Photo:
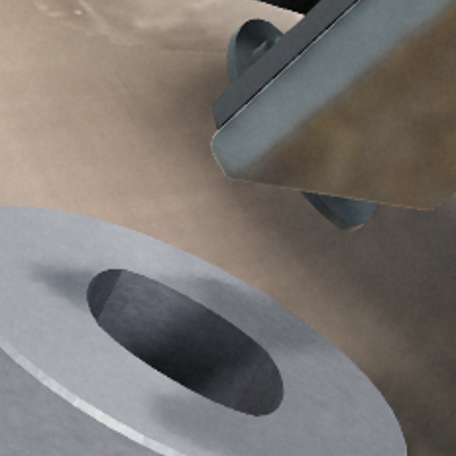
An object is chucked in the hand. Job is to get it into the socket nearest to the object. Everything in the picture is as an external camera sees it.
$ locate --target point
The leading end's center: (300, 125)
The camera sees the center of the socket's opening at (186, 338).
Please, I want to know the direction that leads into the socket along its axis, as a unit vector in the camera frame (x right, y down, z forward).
[-0.46, 0.83, 0.32]
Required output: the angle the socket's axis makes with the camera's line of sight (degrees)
69
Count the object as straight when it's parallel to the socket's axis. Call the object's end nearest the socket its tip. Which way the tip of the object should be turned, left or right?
It should be turned to the right.
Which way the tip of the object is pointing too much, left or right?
It points too much to the left.
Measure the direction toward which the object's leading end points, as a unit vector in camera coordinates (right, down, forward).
[-0.75, 0.51, 0.43]
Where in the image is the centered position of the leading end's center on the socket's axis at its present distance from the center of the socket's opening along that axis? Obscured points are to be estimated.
(299, 125)
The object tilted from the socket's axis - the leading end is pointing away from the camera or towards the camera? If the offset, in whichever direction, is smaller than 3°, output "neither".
Away
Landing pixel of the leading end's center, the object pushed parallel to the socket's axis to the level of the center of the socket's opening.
(187, 337)
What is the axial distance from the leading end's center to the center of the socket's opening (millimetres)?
24.6
